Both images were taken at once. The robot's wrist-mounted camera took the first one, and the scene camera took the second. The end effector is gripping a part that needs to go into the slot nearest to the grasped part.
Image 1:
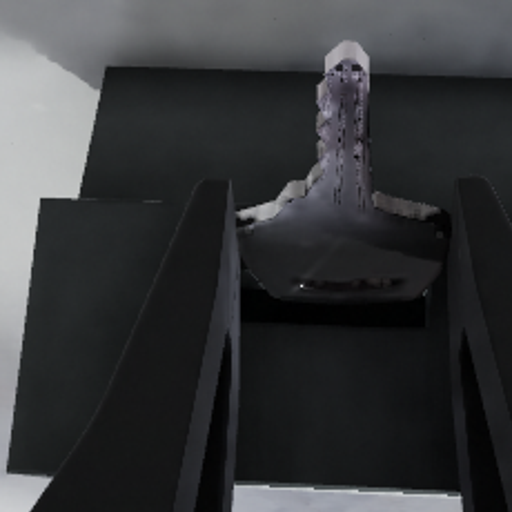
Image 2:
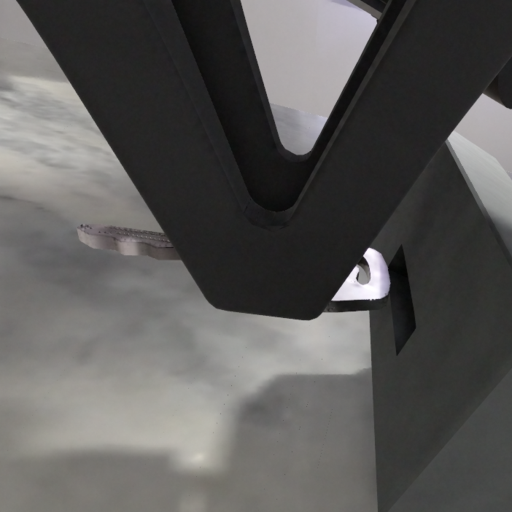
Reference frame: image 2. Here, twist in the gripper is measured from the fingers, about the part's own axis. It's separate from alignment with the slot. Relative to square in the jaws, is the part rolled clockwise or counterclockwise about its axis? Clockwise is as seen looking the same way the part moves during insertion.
Clockwise
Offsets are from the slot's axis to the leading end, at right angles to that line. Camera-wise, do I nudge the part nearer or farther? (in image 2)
nearer
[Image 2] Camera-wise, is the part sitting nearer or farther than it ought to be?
farther
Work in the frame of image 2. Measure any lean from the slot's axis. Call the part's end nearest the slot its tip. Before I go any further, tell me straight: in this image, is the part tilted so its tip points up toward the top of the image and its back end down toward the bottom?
Yes
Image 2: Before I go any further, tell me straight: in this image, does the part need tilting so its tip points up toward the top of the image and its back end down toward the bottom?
No
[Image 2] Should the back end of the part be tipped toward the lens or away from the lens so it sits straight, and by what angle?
Toward the lens, 9°
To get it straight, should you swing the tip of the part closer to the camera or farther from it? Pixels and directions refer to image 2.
farther
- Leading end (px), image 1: (342, 296)
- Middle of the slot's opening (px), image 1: (317, 298)
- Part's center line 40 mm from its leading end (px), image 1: (347, 92)
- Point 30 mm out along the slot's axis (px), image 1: (306, 242)
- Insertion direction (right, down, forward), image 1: [0.05, 0.30, 0.95]
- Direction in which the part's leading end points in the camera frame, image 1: [0.02, 0.57, 0.82]
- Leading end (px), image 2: (389, 280)
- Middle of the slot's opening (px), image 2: (399, 293)
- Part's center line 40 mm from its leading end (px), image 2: (125, 238)
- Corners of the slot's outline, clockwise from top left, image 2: (402, 242), (416, 326), (396, 356), (386, 268)
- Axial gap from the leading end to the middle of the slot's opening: 2 mm
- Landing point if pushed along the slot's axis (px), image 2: (398, 284)
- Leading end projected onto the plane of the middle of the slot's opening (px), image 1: (343, 299)
